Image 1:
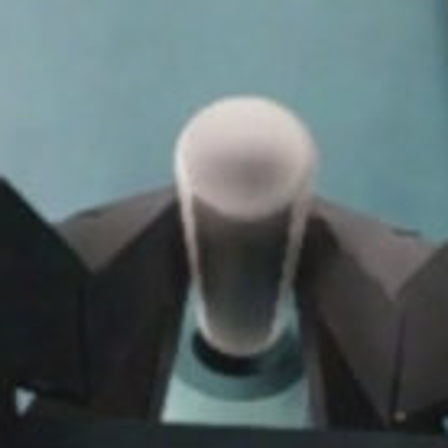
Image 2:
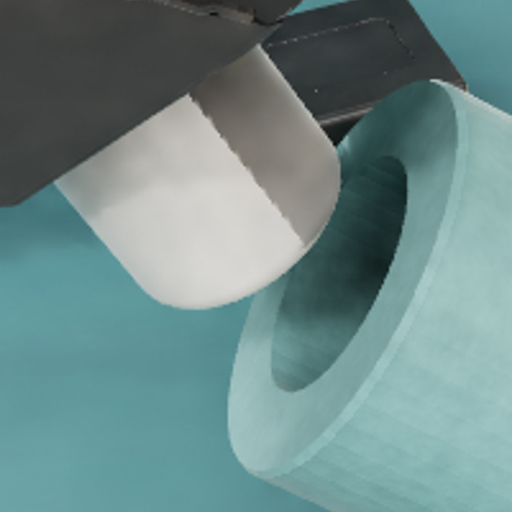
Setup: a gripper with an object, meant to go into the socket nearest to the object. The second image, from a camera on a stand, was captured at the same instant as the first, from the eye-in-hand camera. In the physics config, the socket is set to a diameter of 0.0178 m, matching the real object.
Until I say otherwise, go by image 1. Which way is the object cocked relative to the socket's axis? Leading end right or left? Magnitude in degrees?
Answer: 0 degrees
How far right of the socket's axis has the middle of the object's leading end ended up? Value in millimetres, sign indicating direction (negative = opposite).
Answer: 0
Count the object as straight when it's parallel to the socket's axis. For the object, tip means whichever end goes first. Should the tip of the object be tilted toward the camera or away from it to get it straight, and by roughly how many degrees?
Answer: Toward the camera, 28°
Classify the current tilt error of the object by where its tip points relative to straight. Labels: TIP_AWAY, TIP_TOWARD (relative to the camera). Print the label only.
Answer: TIP_AWAY
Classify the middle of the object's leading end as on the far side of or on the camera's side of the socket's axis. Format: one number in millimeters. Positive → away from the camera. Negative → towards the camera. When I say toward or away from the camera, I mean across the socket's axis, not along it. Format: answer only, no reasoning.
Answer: 0
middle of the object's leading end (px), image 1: (241, 316)
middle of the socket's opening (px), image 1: (237, 343)
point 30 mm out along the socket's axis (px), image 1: (246, 216)
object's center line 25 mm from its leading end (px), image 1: (244, 266)
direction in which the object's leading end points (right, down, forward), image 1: [0.00, 0.33, 0.94]
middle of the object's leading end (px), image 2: (248, 230)
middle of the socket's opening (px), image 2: (337, 273)
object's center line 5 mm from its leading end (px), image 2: (209, 181)
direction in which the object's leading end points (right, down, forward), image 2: [0.54, 0.65, 0.54]
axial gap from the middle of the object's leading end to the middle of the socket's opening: 7 mm
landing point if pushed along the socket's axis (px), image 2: (334, 272)
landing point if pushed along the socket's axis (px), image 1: (239, 342)
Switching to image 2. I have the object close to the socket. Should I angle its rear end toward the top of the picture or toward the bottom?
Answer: Bottom
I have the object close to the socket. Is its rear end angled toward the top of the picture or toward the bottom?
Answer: Top
